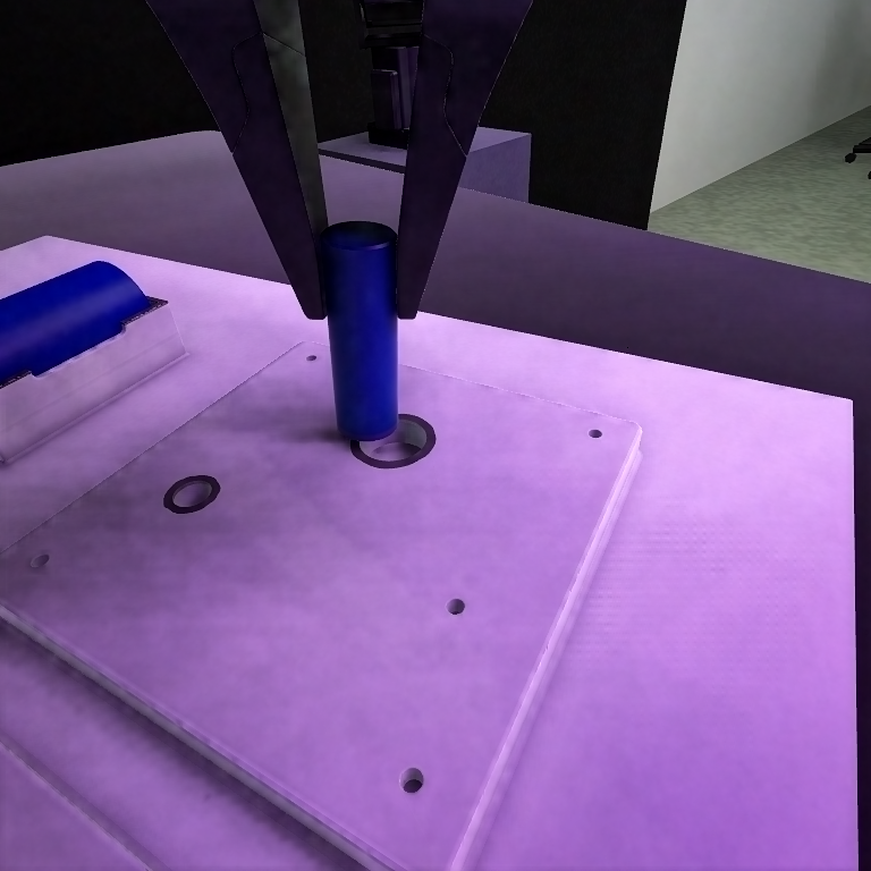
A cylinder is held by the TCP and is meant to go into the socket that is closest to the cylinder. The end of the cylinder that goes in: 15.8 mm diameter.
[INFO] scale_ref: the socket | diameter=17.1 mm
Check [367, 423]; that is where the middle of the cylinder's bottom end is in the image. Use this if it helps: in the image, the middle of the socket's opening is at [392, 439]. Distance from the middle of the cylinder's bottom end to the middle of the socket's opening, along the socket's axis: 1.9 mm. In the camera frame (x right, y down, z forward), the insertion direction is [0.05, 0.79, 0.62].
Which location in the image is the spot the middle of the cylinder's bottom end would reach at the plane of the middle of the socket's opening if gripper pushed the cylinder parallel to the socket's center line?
[368, 429]
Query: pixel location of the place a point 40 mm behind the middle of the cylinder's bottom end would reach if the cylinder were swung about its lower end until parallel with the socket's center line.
[344, 275]
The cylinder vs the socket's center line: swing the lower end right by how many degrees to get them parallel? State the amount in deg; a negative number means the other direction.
5
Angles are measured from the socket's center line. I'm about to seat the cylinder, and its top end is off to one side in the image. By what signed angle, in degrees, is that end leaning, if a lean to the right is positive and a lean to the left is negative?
5°
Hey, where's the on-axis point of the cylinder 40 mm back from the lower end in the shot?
[361, 276]
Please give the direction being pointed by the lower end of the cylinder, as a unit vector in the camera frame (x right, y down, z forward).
[-0.04, 0.78, 0.63]
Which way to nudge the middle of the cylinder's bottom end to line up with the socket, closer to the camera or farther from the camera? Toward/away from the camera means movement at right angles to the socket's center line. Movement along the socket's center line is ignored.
Closer
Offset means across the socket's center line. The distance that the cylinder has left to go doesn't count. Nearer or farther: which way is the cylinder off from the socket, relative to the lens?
Farther
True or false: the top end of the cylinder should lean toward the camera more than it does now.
False
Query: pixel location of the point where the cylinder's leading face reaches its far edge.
[365, 405]
